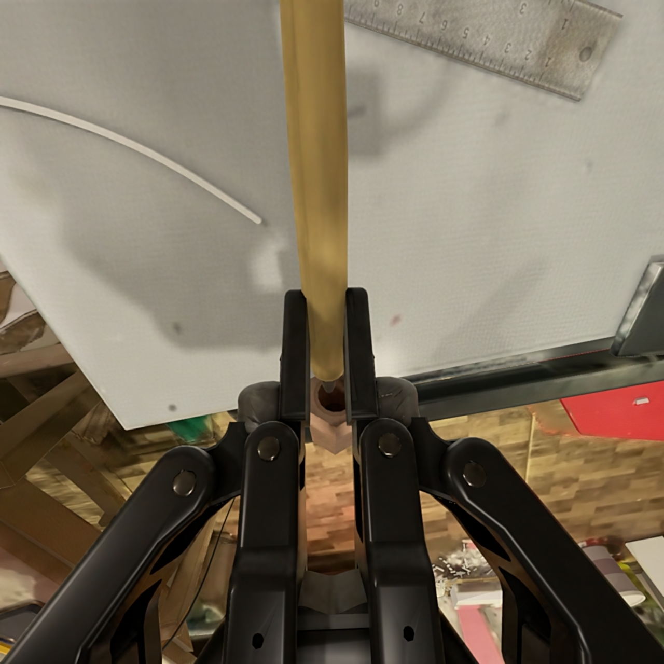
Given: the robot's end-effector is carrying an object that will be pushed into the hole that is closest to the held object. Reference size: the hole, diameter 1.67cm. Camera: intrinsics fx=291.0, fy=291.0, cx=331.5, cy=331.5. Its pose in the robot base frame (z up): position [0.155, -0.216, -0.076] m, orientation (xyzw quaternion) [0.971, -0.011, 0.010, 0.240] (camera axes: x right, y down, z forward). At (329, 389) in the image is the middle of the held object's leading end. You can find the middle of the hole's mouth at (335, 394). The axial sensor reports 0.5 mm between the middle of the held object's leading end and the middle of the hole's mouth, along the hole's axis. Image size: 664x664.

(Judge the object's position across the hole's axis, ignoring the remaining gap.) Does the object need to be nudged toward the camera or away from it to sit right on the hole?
Toward it
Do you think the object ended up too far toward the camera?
No
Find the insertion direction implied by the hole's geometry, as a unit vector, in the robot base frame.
[0.00, -0.89, -0.46]
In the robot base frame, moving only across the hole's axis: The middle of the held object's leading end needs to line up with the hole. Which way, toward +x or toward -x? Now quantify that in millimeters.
3.0 mm +x
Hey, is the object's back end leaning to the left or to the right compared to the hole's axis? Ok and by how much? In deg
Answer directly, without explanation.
1° left
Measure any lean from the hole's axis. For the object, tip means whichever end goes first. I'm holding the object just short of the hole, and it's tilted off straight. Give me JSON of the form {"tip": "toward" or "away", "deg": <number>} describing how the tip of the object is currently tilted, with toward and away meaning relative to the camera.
{"tip": "toward", "deg": 4}
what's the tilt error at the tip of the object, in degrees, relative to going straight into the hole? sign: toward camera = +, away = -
+4°
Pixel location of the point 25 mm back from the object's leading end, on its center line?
(327, 360)
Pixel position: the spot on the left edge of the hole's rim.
(317, 394)
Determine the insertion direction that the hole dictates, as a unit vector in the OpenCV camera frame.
[0.00, 0.57, 0.82]
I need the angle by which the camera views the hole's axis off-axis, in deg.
23
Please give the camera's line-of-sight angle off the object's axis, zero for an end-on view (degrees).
28
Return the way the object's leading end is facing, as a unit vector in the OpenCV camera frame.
[0.01, 0.63, 0.78]
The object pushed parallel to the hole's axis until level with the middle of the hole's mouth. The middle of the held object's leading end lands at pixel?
(329, 390)
